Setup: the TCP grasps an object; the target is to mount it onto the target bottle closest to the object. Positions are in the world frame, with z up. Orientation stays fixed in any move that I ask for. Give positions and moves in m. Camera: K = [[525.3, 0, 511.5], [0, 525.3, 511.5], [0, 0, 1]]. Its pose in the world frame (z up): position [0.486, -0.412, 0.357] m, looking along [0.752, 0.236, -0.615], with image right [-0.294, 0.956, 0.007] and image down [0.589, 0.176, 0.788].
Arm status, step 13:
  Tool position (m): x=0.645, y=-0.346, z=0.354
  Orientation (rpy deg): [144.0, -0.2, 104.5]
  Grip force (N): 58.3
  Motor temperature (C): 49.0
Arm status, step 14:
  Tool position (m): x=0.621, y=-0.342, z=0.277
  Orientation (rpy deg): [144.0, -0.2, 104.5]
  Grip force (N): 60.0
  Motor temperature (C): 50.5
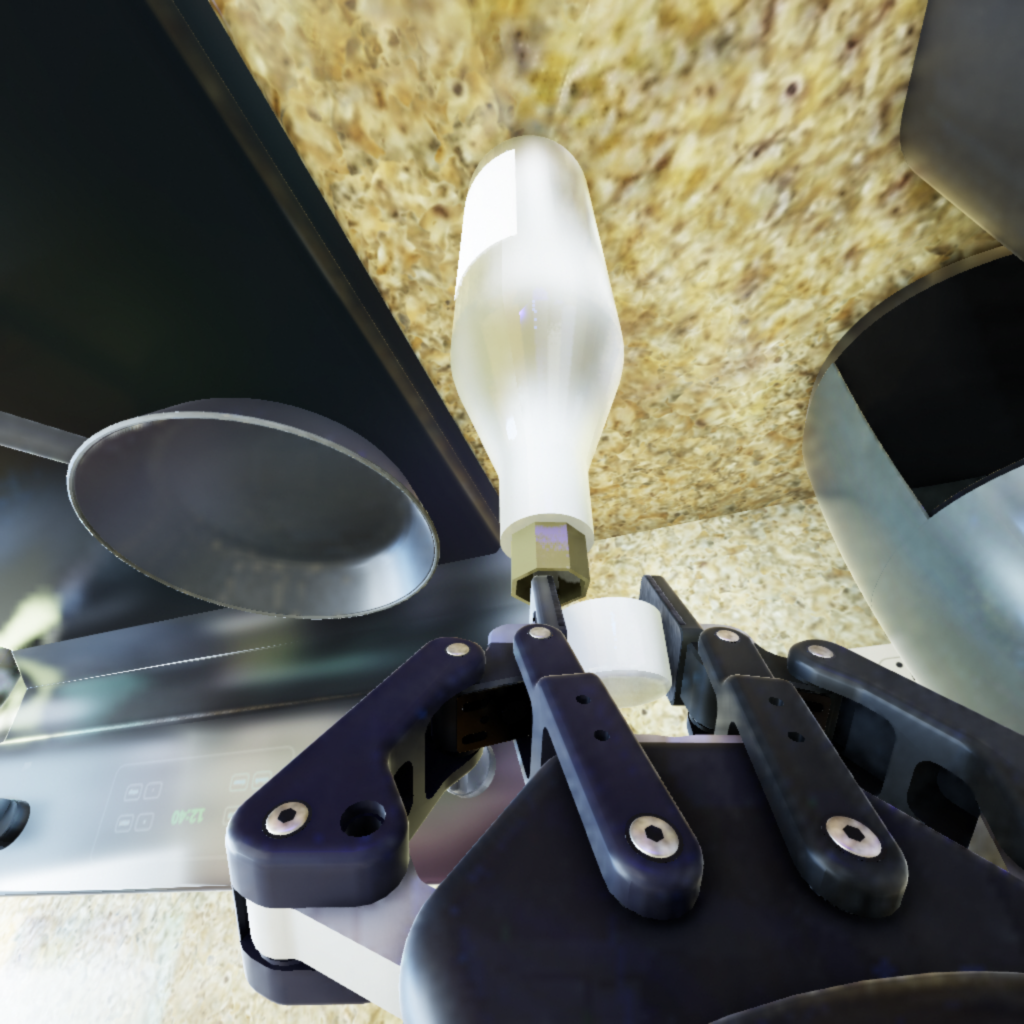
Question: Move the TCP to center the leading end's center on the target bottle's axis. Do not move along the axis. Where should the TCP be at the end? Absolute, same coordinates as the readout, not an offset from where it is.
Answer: x=0.630, y=-0.355, z=0.277
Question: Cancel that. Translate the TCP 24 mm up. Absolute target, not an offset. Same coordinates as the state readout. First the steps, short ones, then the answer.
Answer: Now at x=0.621, y=-0.342, z=0.277
Move by x=0.000, y=0.000, z=0.024
x: 0.621 + 0.000 = 0.621
y: -0.342 + 0.000 = -0.342
z: 0.277 + 0.024 = 0.301
Answer: x=0.621, y=-0.342, z=0.301
